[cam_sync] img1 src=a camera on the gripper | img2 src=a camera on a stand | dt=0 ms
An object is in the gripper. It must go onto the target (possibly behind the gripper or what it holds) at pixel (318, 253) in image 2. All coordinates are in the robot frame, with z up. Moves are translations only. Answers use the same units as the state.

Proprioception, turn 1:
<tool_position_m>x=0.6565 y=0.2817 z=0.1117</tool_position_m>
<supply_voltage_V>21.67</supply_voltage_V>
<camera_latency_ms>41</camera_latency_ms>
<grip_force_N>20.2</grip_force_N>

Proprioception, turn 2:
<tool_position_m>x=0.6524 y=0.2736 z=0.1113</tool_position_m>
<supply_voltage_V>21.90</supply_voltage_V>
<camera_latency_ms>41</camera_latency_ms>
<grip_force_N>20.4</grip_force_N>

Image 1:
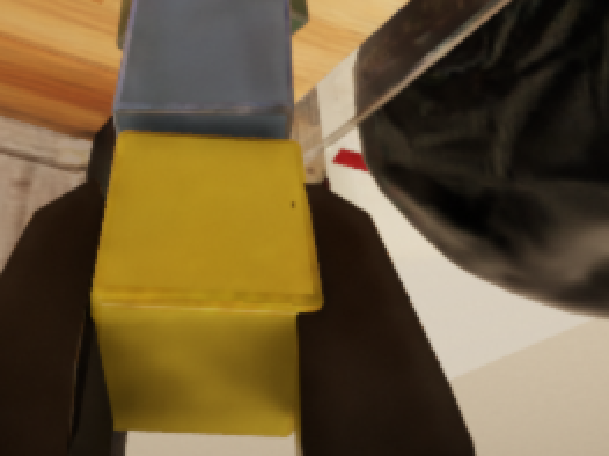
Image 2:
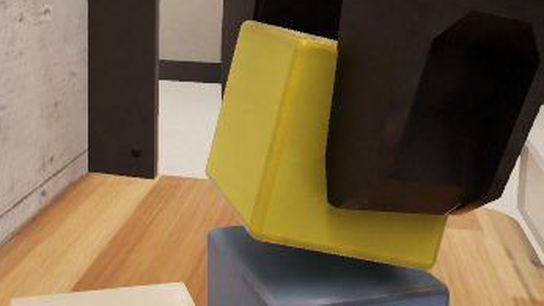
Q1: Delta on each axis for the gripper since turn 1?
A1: x=-0.0041 y=-0.0081 z=-0.0004

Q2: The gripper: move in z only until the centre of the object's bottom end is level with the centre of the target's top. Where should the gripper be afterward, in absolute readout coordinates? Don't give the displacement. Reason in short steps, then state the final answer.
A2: Now at x=0.6524 y=0.2736 z=0.1113
Move by x=0.0000 y=0.0000 z=-0.0056
x: 0.6524 + 0.0000 = 0.6524
y: 0.2736 + 0.0000 = 0.2736
z: 0.1113 - 0.0056 = 0.1057
Answer: x=0.6524 y=0.2736 z=0.1057

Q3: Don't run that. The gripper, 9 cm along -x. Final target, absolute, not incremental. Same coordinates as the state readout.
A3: x=0.5624 y=0.2736 z=0.1113
